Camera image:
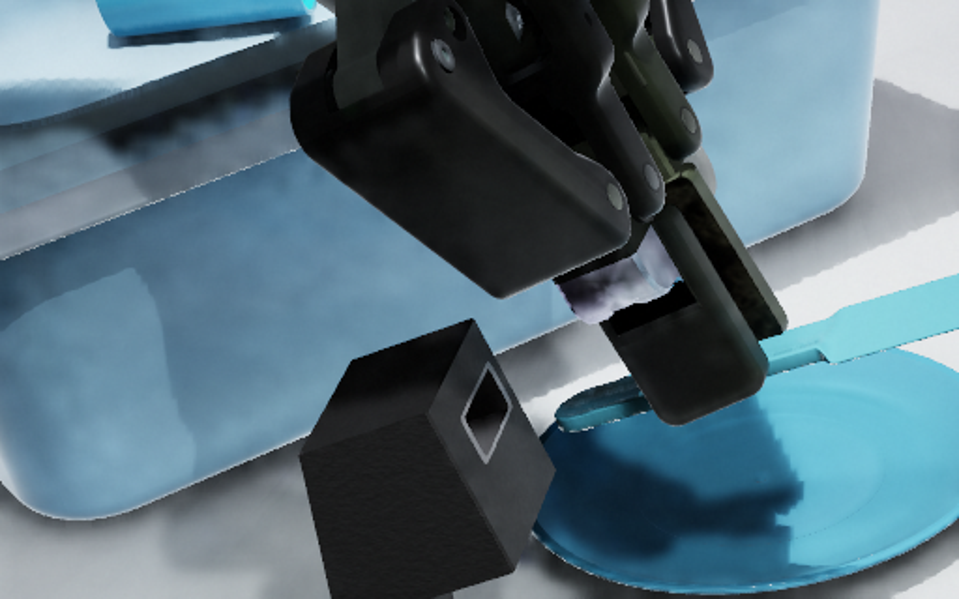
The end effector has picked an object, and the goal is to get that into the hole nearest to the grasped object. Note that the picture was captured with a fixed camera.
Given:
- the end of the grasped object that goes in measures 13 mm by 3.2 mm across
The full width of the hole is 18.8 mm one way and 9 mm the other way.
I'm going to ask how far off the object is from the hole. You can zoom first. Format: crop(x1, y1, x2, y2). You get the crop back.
crop(420, 310, 690, 580)
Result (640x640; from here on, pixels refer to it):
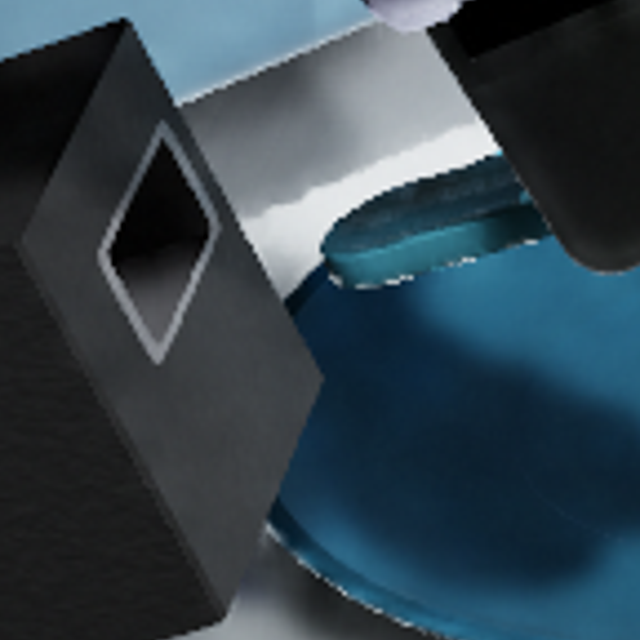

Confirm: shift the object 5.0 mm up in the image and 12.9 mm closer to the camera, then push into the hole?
Not yet. Twist the object 4.3° counterclockwise, as seen from its rear end. Then make that move, and push it straight in.
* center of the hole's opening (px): (160, 241)
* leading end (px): (328, 252)
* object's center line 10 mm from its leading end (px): (441, 219)
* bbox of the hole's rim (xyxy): [105, 133, 213, 351]
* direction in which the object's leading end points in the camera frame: [-0.87, 0.27, 0.40]

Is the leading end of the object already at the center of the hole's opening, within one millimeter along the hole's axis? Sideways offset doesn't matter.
no
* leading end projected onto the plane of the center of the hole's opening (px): (244, 280)
